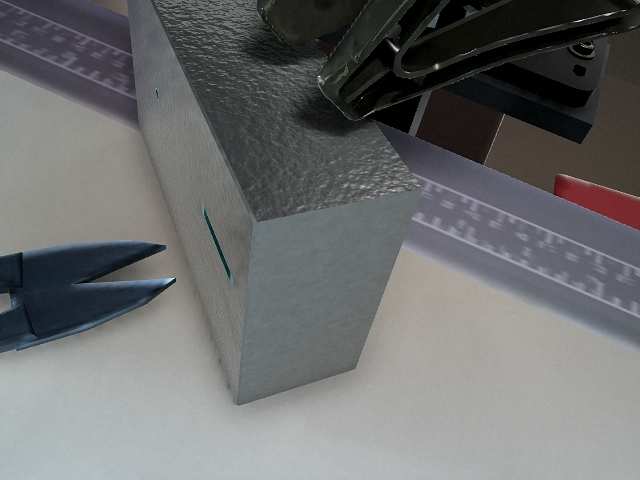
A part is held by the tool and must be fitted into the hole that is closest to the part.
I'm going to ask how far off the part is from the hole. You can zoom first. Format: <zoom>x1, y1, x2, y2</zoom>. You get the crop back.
<zoom>0, 80, 370, 450</zoom>
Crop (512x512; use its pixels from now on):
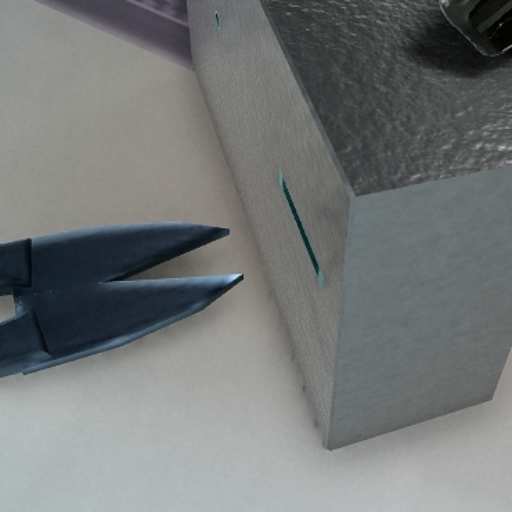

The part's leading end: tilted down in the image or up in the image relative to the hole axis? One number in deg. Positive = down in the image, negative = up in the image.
-1

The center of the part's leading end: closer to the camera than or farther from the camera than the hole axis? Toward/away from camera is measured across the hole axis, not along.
farther

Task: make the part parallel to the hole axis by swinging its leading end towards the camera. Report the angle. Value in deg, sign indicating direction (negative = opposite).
-1

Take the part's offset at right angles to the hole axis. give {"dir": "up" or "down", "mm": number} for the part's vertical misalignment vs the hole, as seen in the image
{"dir": "down", "mm": 2.4}

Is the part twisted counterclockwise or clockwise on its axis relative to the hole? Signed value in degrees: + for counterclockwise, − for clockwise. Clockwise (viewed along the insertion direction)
-7
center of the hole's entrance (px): x=299, y=225
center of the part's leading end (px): x=236, y=253
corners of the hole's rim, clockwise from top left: x=282, y=176, x=319, y=267, x=318, y=278, x=282, y=188
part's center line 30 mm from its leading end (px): x=56, y=296
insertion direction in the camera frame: [0.91, -0.20, 0.36]
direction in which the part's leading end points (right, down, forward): [0.91, -0.23, 0.34]
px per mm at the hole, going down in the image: 5.8
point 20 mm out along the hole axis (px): x=180, y=250
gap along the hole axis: 10.2 mm
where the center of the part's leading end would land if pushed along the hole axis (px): x=292, y=241
